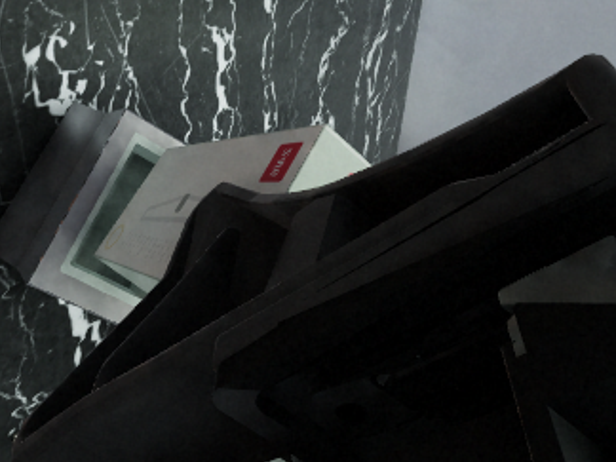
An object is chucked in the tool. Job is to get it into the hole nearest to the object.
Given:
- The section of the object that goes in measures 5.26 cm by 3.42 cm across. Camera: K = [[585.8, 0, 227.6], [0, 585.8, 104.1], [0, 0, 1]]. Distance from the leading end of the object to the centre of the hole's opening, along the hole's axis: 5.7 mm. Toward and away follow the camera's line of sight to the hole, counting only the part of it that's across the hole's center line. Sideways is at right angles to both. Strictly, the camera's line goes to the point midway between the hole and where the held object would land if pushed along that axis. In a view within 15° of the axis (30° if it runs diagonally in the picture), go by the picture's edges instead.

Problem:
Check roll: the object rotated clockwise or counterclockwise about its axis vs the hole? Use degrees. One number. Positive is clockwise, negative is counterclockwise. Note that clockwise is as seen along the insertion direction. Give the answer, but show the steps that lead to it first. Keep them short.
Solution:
Across its leading end, its midline runs from (126, 278) to (196, 171)
Matched to the hole, that would run from (133, 282) to (190, 167)
So it's rolled about 8° clockwise
Answer: 8
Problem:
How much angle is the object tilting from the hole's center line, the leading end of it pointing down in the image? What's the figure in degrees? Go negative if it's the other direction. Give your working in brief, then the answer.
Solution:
Leading end at (162, 222)
10 mm back along its center line: (171, 224)
If it were straight, that would be at (170, 225)
The difference has a component of 1.3 px up in the image
At about 2.56 px/mm, that's 1.3 / 2.56 = 0.5 mm
Its back end leans asin(0.5 / 10) = 3° that way, so its leading end points down in the image
Answer: 3
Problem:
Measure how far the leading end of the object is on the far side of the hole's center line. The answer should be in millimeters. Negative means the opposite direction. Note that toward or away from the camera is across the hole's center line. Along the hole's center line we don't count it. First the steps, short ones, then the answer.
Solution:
Leading end at (162, 222), hole at (141, 221)
Gap along the axis ≈ 5.7 mm
Pushed straight in, it lands at (158, 221)
Its miss has a component of 15.6 px away from the camera
Scale that way ≈ 2.25 px/mm
Offset = 15.6 / 2.25 = 6.9 mm
Answer: 6.9
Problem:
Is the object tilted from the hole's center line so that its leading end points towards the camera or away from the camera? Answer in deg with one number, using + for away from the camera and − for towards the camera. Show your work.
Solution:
If it were straight, the object would be seen about 20° from end-on
It's seen about 22° from end-on
Its back end leans 22 - 20 = 2° away from the camera, so its leading end points towards the camera
Answer: -2
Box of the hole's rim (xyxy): [69, 142, 206, 302]
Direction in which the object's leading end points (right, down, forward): [-0.47, 0.12, 0.88]
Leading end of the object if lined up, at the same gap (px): (145, 223)
